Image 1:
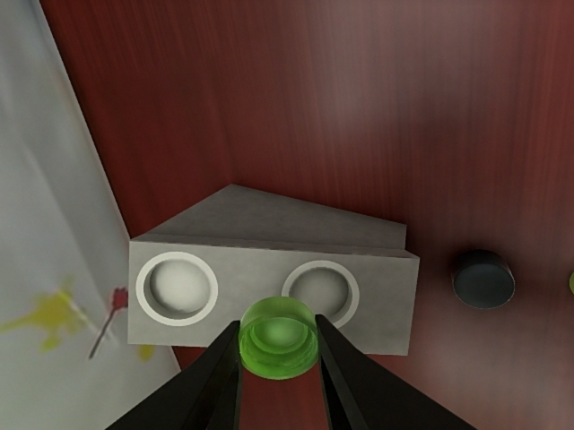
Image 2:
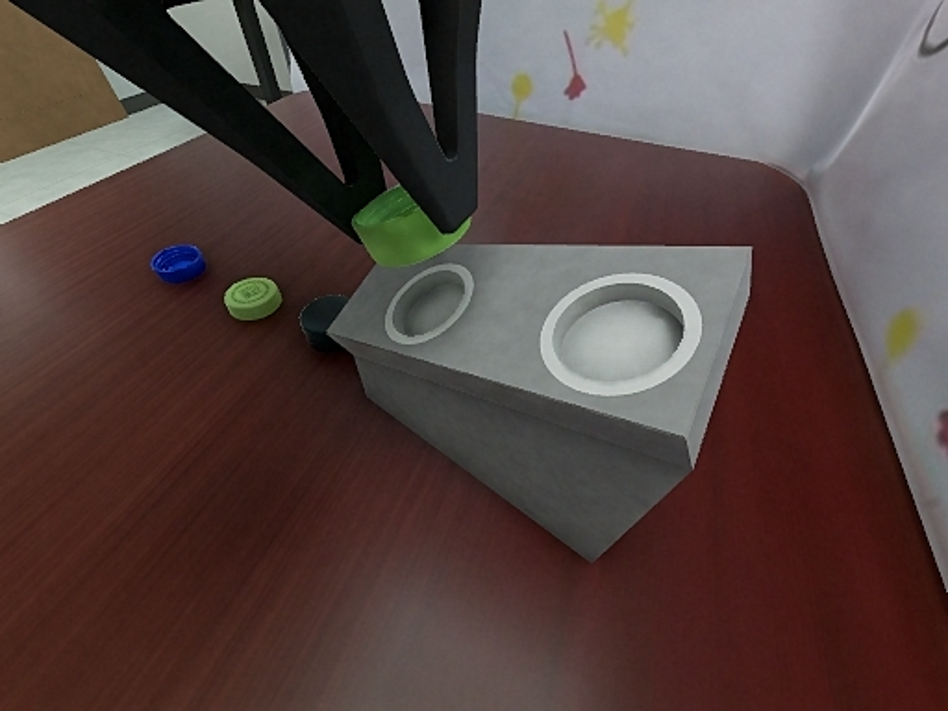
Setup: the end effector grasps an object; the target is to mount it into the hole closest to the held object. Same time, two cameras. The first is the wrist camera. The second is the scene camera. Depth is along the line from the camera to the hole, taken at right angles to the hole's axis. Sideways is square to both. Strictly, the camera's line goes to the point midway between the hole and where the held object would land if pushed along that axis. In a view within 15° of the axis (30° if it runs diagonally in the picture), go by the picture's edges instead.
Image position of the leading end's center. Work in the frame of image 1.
(279, 325)
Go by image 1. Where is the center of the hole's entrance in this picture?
(320, 296)
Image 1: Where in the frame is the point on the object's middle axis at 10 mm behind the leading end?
(279, 343)
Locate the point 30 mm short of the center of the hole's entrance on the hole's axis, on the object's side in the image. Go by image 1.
(332, 325)
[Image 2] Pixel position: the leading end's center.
(423, 239)
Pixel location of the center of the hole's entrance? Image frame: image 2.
(427, 301)
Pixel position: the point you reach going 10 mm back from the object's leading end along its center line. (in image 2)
(407, 206)
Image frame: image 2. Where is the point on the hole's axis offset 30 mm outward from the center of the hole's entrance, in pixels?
(374, 242)
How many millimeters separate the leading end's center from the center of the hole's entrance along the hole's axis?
29.5 mm
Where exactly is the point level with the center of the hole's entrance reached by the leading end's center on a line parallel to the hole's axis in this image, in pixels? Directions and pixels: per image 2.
(472, 304)
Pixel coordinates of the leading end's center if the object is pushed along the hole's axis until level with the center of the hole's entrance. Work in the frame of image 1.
(277, 297)
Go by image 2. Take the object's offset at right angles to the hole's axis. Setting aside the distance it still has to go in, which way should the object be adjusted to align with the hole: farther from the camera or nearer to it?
Farther
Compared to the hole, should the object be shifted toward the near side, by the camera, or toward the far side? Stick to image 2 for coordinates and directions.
Toward the far side, 18.2 mm.
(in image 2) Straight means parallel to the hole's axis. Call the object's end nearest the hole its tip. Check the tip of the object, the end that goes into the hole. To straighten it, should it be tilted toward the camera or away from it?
Away from it
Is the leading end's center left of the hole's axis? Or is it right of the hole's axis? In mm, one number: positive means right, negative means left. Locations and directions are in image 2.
11.7
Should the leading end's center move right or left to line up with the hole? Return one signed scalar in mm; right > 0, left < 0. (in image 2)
-11.7
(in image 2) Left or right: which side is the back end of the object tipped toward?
Right
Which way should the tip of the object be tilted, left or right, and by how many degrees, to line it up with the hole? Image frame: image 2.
Right, 11 degrees
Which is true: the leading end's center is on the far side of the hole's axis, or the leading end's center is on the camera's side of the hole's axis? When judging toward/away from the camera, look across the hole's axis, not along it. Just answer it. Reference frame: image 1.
Camera's side
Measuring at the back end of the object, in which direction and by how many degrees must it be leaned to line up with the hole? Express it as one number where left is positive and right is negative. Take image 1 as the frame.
-3°
